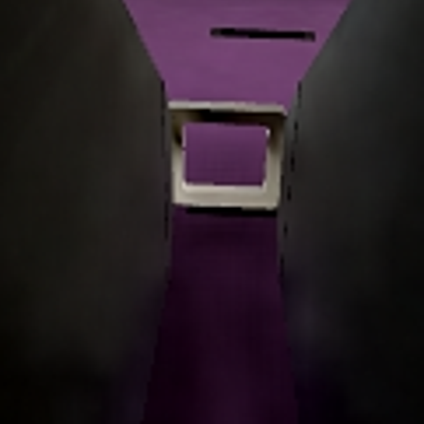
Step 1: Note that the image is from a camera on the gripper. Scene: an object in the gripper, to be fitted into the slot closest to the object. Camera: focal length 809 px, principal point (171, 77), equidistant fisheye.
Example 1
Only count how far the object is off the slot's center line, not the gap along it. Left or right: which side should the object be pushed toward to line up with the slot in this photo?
right

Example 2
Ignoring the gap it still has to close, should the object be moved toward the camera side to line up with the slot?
No

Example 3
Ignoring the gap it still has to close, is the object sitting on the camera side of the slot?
Yes
